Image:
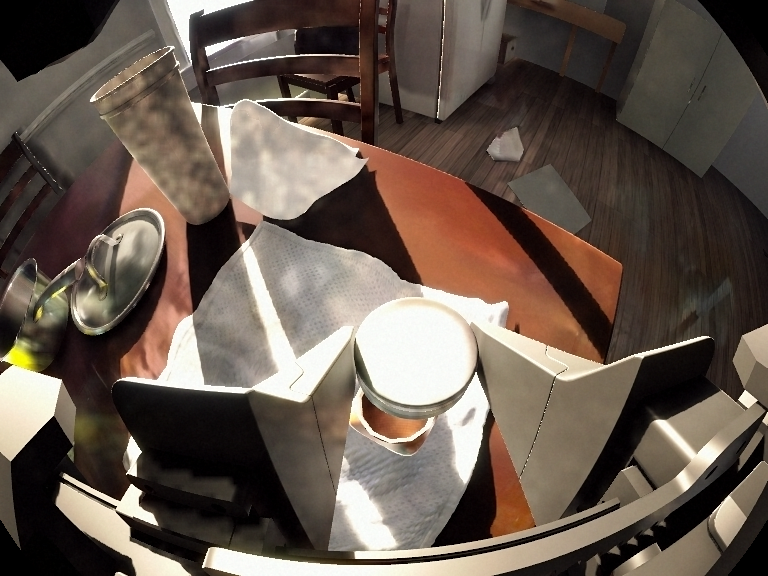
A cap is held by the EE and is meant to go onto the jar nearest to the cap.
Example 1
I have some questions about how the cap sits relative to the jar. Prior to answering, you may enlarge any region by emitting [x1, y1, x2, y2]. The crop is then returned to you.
[290, 250, 490, 450]
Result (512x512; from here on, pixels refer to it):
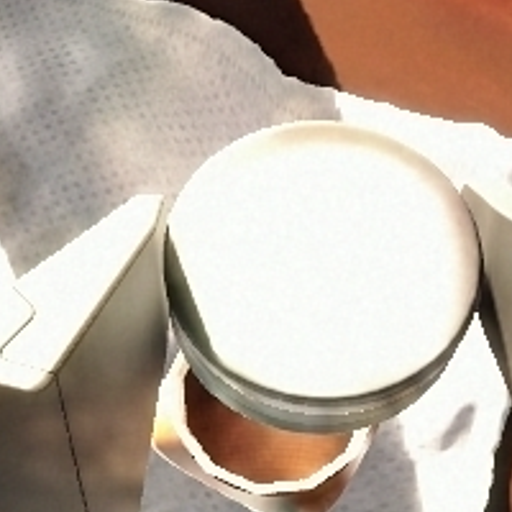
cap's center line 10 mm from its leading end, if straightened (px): (322, 272)
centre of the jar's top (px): (273, 389)
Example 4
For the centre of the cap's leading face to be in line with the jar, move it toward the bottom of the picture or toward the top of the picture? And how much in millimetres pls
11 mm down
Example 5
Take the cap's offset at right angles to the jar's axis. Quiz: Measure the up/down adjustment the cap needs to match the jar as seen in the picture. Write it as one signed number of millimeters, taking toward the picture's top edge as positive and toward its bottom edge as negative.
-11 mm
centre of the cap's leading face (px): (318, 290)
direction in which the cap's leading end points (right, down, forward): [0.01, 0.63, 0.78]
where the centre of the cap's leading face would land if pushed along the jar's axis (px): (309, 326)
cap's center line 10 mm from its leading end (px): (324, 258)
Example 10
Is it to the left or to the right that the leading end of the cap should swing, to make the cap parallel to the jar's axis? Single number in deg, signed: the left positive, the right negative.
-2
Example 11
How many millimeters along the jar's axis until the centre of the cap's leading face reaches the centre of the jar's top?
Can't tell exactly from nearly end-on: probably 22 to 37 mm. A look from the side would help.
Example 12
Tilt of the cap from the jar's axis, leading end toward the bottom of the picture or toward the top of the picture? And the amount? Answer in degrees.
11° down
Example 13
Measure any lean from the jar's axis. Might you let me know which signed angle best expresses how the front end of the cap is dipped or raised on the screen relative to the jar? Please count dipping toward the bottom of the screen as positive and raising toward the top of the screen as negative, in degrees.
+11°
